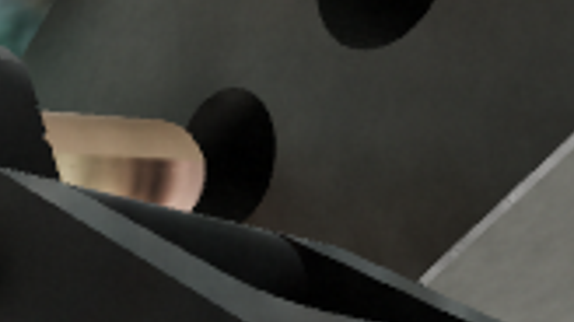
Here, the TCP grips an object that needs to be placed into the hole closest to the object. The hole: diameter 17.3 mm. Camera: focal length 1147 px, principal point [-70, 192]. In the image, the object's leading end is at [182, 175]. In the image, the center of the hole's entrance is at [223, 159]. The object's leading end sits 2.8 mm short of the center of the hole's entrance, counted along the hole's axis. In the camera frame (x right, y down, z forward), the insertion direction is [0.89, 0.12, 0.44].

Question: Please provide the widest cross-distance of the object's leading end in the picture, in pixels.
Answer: 85 px
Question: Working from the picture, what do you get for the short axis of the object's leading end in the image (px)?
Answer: 61 px
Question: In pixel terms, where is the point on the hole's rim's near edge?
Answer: [274, 167]
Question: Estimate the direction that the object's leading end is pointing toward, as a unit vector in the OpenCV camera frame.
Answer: [0.85, 0.03, 0.53]
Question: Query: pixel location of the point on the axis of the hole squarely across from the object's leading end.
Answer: [205, 156]
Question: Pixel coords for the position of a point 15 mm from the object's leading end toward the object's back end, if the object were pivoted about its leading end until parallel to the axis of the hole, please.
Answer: [79, 158]
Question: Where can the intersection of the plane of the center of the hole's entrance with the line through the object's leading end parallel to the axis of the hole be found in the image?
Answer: [200, 177]
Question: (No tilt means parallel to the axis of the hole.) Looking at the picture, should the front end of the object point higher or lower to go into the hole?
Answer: lower
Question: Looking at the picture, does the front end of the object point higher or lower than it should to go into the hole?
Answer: higher
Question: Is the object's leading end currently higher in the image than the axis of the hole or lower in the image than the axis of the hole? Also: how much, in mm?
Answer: Lower, 2.7 mm
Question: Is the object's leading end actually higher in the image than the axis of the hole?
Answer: No
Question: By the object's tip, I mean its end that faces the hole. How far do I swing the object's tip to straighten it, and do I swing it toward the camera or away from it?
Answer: 6°, toward the camera
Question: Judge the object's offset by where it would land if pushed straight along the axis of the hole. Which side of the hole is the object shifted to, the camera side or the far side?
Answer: The far side, 3.6 mm.
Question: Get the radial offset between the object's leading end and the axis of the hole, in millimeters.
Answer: 4.5 mm
